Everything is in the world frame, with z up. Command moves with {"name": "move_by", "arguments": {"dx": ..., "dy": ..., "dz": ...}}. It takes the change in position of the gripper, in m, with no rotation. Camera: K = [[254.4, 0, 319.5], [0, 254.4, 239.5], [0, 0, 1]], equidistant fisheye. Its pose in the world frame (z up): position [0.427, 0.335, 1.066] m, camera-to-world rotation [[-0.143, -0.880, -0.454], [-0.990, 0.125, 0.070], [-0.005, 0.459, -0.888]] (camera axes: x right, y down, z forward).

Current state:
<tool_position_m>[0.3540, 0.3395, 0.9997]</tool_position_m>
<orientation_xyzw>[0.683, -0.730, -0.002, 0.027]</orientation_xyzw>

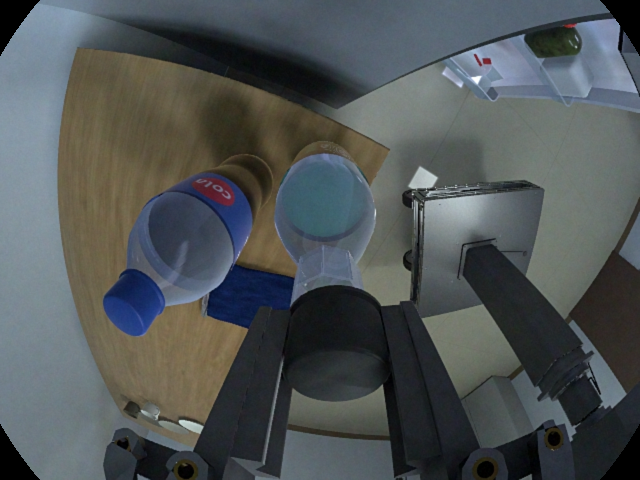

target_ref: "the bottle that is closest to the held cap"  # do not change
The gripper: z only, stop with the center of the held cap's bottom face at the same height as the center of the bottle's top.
{"name": "move_by", "arguments": {"dx": 0.0000, "dy": 0.0000, "dz": -0.0100}}
